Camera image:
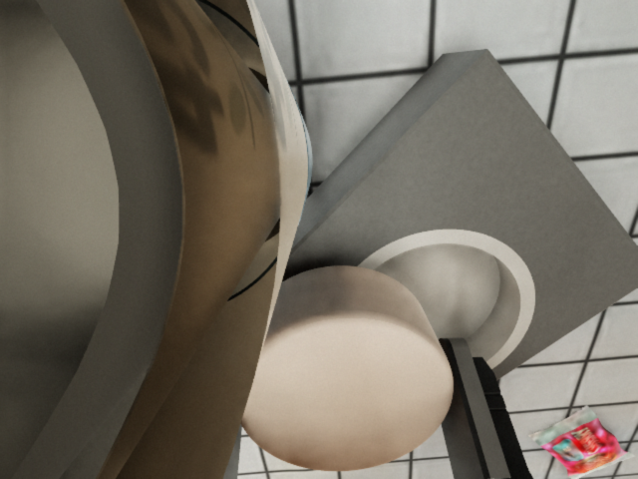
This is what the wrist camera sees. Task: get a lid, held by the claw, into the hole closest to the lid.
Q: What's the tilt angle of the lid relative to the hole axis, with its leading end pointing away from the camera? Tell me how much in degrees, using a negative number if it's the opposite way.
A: 1
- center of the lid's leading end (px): (337, 343)
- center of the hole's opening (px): (431, 321)
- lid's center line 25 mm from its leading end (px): (344, 404)
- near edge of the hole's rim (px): (415, 248)
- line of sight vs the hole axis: 43 degrees
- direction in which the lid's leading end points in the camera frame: [-0.03, -0.43, 0.90]
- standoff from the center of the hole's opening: 9.9 mm
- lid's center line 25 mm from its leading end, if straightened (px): (344, 405)
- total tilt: 1 degree
